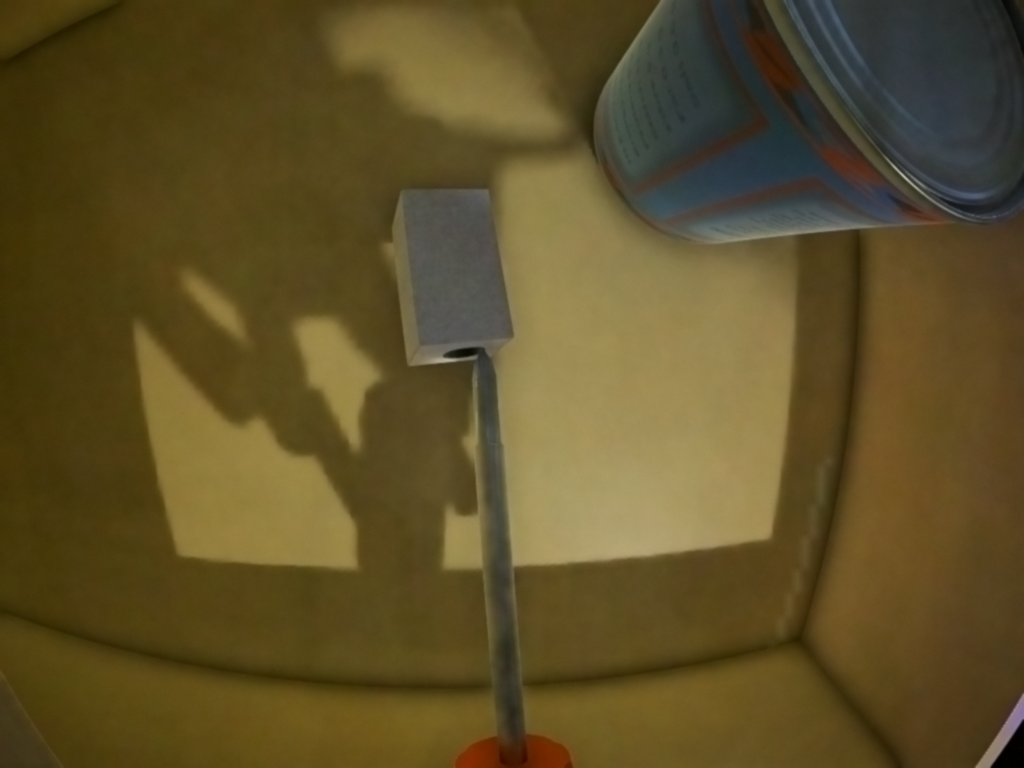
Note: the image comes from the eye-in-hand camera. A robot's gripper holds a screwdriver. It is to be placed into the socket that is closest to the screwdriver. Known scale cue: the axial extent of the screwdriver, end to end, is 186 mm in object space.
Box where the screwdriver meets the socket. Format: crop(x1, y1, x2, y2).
crop(400, 300, 570, 470)
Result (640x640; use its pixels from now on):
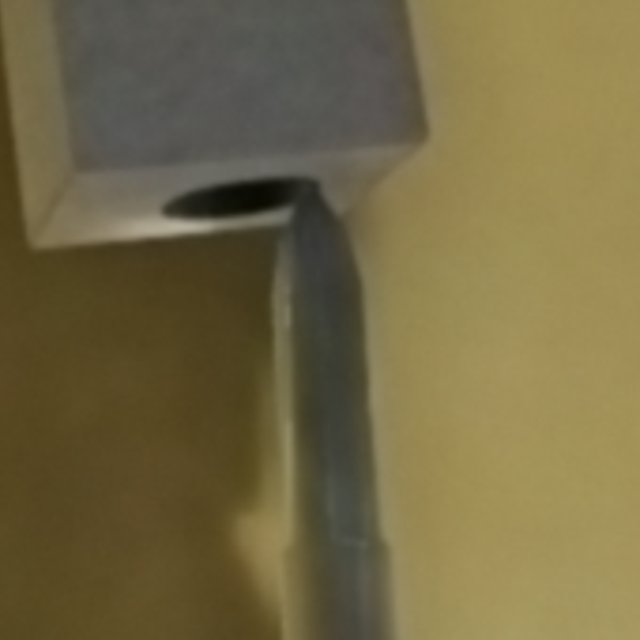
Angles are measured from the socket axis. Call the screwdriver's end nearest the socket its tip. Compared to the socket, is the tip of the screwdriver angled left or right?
Right.
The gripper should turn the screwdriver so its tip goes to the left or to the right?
So the tip goes to the left.
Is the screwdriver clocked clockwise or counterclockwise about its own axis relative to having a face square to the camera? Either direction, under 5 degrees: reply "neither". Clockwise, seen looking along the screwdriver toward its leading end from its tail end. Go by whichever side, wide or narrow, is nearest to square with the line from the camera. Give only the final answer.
Clockwise
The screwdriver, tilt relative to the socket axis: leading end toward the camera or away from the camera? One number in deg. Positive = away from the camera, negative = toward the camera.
+2
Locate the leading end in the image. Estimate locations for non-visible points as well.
x=310, y=193
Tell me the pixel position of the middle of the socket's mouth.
x=241, y=199
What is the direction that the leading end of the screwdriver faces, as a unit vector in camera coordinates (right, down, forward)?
[-0.07, -0.98, 0.17]
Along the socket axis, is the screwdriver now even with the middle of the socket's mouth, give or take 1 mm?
Yes
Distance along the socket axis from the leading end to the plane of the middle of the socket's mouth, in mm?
0 mm
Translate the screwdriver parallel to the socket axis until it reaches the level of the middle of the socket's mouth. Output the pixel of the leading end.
x=310, y=190
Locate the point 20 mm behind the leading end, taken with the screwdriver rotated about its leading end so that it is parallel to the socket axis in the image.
x=364, y=517
